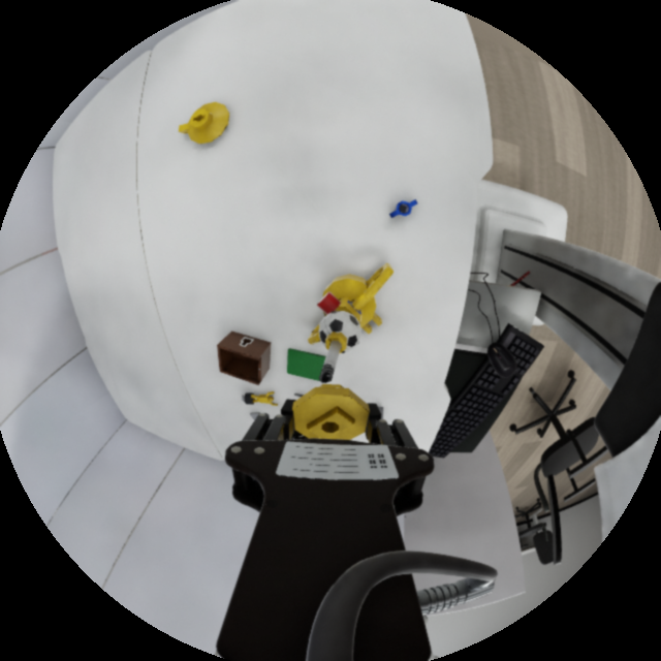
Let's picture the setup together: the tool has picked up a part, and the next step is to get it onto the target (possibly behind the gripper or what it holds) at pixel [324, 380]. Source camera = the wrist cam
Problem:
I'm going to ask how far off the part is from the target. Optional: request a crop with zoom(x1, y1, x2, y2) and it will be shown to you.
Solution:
zoom(290, 340, 400, 450)
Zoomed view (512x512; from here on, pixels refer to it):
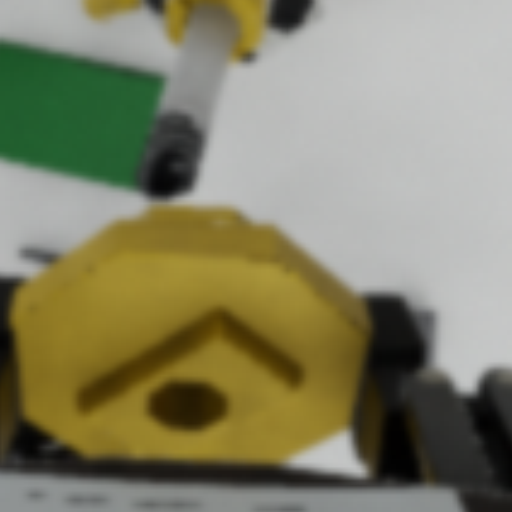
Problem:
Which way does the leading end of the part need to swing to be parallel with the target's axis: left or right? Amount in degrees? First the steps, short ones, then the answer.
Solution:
Leading end at (190, 273)
20 mm back along its center line: (188, 370)
If it were straight, that would be at (165, 369)
The difference has a component of 21.9 px right
At about 7.22 px/mm, that's 21.9 / 7.22 = 3.0 mm
Its back end leans asin(3.0 / 20) = 9° that way, so its leading end points left
=> 9° right
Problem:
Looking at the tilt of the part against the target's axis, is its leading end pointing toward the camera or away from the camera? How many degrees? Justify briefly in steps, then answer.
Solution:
Leading end at (190, 273)
20 mm back along its center line: (188, 370)
If it were straight, that would be at (165, 369)
The difference has a component of 3.5 px toward the camera
At about 4.51 px/mm, that's 3.5 / 4.51 = 0.8 mm
Its back end leans asin(0.8 / 20) = 2° that way, so its leading end points away from the camera
=> 2° away
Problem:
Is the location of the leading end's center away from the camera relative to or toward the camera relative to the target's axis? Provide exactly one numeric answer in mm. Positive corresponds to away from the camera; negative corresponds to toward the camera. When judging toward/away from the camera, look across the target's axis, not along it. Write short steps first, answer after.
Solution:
Leading end at (190, 273), target at (161, 189)
Gap along the axis ≈ 16.7 mm
Pushed straight on, it lands at (208, 204)
Its miss has a component of 2.4 px away from the camera
Scale that way ≈ 4.53 px/mm
Offset = 2.4 / 4.53 = 0.5 mm
=> 0.5
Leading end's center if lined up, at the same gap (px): (140, 257)
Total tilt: 9°
